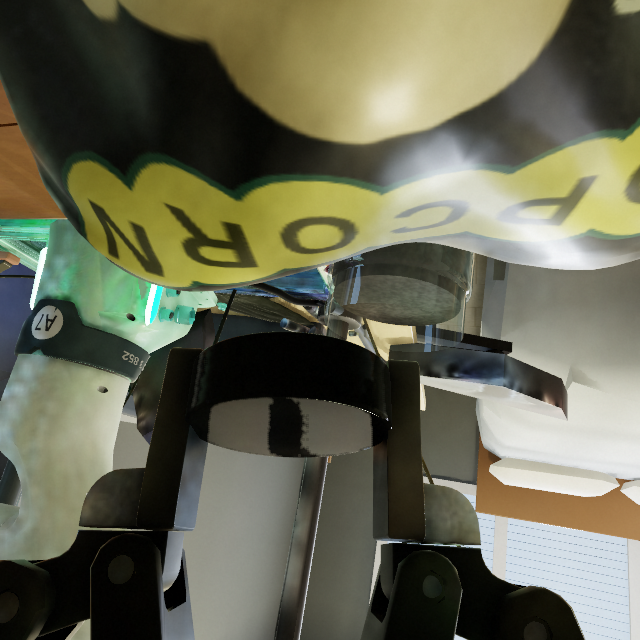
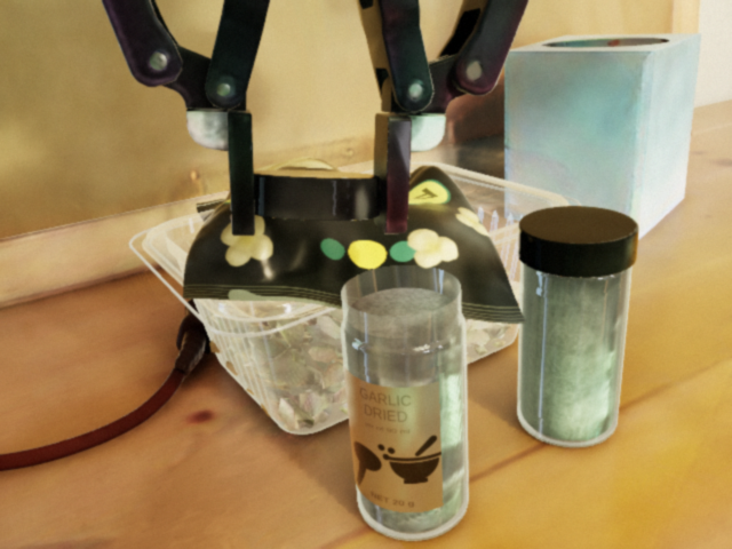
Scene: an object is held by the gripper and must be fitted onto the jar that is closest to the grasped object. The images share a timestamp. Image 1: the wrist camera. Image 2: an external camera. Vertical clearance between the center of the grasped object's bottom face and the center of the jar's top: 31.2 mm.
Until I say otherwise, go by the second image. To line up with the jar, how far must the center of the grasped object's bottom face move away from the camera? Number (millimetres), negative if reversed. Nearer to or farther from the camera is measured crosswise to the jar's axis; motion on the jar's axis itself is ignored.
-17.1
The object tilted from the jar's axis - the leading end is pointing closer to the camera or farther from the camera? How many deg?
closer, 12°
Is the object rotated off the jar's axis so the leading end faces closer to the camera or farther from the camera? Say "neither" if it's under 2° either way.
closer
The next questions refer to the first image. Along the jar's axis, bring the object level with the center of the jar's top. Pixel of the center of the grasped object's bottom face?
(316, 257)
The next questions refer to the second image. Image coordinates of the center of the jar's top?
(402, 311)
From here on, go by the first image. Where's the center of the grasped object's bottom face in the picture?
(292, 377)
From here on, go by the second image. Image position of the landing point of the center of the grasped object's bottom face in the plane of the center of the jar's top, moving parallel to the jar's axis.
(323, 295)
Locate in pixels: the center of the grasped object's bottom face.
(313, 212)
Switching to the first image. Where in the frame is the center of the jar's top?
(395, 303)
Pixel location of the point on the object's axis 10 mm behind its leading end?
(290, 419)
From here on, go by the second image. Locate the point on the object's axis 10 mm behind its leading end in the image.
(314, 182)
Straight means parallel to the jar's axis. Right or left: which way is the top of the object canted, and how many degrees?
Right, 7 degrees
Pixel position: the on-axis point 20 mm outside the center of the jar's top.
(398, 255)
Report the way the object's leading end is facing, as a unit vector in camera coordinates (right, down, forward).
[-0.04, 0.98, 0.20]
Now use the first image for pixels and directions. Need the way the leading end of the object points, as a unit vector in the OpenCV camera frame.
[0.02, -0.87, 0.50]
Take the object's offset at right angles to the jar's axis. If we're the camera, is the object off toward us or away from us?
toward us
